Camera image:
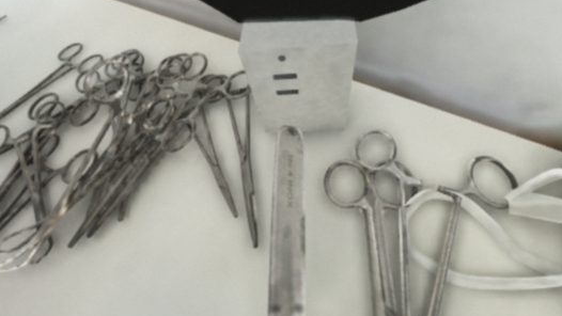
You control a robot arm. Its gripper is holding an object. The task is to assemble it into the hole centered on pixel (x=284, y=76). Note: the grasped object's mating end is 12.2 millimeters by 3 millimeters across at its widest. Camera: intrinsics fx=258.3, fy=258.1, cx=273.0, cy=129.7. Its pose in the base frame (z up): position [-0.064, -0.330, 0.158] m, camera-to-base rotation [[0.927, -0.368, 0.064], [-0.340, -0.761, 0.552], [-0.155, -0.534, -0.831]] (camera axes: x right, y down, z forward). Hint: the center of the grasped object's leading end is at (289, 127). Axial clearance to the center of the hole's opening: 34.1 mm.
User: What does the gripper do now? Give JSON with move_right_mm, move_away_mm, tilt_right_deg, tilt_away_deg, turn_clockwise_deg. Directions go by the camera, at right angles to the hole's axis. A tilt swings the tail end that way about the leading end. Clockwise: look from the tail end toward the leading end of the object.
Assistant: {"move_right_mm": -3.7, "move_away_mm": 2.6, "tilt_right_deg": -1, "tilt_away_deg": 4, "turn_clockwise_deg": -18}
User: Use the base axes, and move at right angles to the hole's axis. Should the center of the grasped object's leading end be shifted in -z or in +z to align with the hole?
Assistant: -z
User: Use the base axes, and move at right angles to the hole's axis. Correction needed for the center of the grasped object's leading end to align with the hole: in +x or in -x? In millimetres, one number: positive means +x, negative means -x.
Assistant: -3.7
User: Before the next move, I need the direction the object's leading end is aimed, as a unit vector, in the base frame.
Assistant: [0.38, 0.92, -0.08]
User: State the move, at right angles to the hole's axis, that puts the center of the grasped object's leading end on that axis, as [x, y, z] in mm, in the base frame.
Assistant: [-3.7, 1.6, -2.1]
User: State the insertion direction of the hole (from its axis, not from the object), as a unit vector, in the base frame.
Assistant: [0.41, 0.91, 0.00]
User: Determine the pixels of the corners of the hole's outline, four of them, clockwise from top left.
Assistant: (272, 74), (296, 73), (297, 78), (273, 80)
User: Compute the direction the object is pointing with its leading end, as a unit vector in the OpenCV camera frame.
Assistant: [0.05, -0.80, 0.60]
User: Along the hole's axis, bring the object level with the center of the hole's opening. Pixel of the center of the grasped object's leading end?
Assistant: (291, 73)
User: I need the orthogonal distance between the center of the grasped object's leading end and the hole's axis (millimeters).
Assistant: 4.5 mm
